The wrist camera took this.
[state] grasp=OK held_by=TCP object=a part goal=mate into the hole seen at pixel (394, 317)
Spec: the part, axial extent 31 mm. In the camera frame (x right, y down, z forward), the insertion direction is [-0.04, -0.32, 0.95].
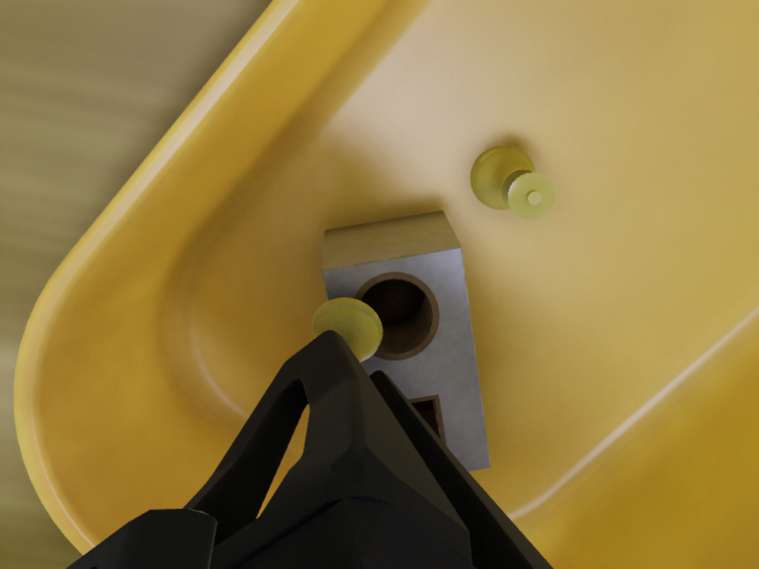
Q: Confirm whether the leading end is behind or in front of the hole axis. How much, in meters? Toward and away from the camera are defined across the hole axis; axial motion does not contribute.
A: 0.0018 m in front
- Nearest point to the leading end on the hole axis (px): (396, 329)
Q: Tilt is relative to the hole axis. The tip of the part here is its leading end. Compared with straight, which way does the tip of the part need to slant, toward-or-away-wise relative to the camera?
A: Away from the camera
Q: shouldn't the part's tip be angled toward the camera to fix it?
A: no
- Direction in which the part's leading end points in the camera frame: [0.06, -0.61, 0.79]
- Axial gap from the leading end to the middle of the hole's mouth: 0.0076 m
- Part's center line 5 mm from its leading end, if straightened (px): (347, 334)
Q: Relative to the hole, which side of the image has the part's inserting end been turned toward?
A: Right
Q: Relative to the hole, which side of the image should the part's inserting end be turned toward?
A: Left
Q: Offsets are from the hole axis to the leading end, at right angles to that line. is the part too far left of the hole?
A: yes
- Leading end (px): (347, 326)
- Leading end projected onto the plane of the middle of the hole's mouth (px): (347, 314)
